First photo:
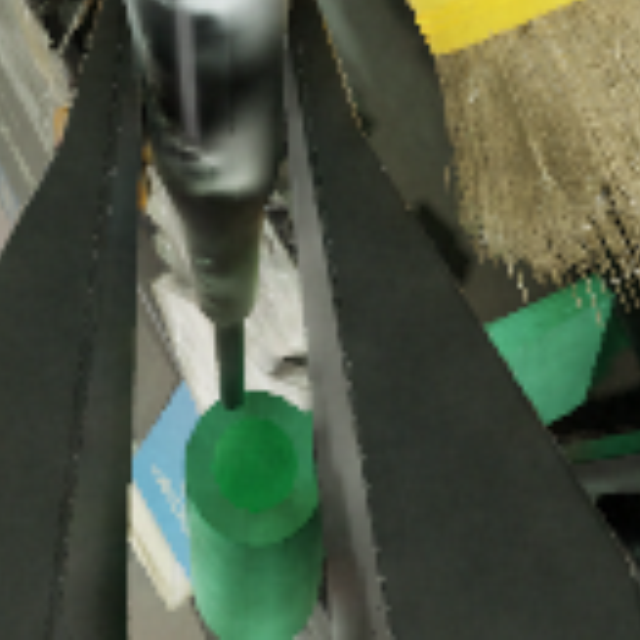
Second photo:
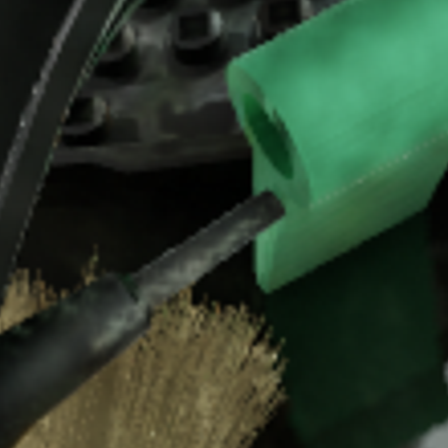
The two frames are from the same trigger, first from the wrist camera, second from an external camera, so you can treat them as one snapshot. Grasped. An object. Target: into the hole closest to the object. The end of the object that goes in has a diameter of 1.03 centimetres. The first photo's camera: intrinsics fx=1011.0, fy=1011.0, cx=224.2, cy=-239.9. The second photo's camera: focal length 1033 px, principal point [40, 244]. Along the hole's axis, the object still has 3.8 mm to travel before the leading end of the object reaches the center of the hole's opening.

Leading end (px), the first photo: [232, 396]
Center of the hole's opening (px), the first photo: [255, 462]
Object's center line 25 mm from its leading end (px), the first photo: [226, 288]
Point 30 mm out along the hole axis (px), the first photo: [254, 351]
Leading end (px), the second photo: [276, 201]
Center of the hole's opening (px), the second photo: [267, 136]
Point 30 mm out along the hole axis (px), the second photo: [71, 243]
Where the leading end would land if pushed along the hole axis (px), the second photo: [301, 188]
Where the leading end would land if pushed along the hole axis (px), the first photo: [233, 409]

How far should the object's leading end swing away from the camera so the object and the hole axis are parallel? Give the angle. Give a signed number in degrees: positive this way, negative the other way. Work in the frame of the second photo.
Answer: -1

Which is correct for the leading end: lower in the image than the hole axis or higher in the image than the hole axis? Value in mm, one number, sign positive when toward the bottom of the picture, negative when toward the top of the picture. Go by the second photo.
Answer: 8

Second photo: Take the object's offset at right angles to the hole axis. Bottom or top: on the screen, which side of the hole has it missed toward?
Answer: bottom

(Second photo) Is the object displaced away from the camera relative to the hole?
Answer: No

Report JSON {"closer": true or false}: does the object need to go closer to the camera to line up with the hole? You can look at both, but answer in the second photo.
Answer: {"closer": false}

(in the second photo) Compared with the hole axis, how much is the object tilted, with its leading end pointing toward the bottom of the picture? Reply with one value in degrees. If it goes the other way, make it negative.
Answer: -6

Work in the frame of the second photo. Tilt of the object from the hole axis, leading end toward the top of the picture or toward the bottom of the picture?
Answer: Up
